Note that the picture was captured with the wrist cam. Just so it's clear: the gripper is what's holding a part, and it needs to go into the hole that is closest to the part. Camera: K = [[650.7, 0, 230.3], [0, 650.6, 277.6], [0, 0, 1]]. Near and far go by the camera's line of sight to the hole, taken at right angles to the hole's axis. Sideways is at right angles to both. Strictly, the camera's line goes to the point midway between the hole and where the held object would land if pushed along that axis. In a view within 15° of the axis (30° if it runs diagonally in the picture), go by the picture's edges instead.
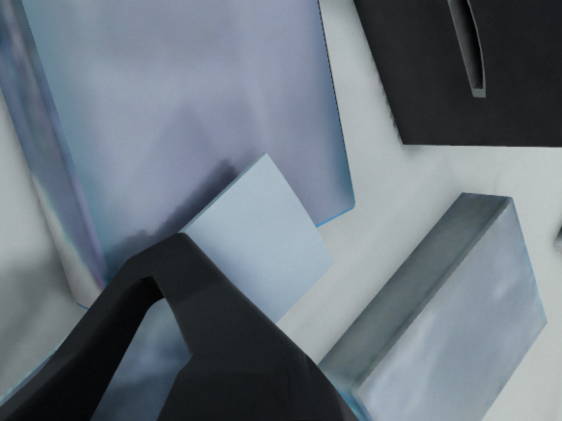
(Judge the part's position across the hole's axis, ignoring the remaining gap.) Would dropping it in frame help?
No
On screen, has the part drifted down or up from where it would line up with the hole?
Down
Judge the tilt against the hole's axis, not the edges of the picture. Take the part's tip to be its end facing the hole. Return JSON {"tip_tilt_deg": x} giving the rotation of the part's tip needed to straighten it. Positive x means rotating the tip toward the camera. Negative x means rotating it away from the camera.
{"tip_tilt_deg": -13}
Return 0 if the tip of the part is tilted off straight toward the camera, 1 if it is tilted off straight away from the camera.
0
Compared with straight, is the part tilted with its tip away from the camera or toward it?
It's tilted with its tip toward the camera.
